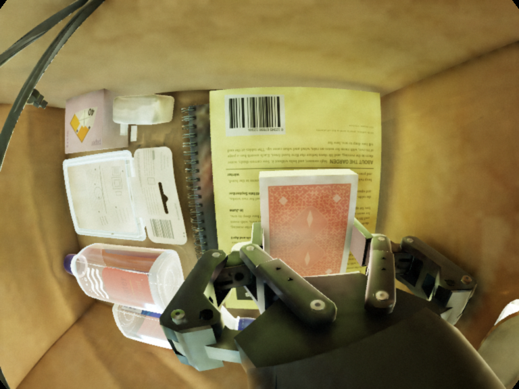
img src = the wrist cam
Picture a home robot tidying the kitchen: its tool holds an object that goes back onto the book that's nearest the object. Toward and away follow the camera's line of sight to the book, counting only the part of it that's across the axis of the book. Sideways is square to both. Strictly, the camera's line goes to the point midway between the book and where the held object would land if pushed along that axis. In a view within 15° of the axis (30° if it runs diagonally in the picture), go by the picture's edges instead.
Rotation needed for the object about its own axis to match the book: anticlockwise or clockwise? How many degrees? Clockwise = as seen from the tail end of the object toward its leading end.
Clockwise, 1°
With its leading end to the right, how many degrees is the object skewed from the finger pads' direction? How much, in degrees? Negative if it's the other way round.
0
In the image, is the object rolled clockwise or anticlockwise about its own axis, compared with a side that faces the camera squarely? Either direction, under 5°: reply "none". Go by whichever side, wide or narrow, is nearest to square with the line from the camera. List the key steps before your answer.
Across its leading end, its midline runs from (261, 229) to (344, 225)
Square to the camera, that would run from (265, 242) to (343, 212)
So it's rolled about 20° clockwise
So: Clockwise
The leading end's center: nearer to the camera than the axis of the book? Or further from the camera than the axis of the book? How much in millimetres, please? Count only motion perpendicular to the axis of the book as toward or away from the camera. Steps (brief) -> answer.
Leading end at (304, 228), book at (299, 214)
Gap along the axis ≈ 10.6 mm
Pushed straight on, it lands at (302, 223)
Its miss has a component of 9.0 px further from the camera
Scale that way ≈ 1.14 px/mm
Offset = 9.0 / 1.14 = 7.9 mm
So: Further, 7.9 mm
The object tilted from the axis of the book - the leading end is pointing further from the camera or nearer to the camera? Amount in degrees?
Nearer, 5°
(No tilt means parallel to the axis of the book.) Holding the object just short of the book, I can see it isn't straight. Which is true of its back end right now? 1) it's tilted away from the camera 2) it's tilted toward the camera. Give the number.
1
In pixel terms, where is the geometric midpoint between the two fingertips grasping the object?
(303, 228)
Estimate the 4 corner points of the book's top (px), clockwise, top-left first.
(207, 90), (380, 92), (360, 302), (225, 308)
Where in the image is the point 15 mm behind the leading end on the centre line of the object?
(307, 237)
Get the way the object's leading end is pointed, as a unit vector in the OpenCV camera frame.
[0.02, -0.31, 0.95]
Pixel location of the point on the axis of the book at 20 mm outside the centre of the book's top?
(303, 223)
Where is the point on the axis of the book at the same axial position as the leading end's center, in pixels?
(301, 219)
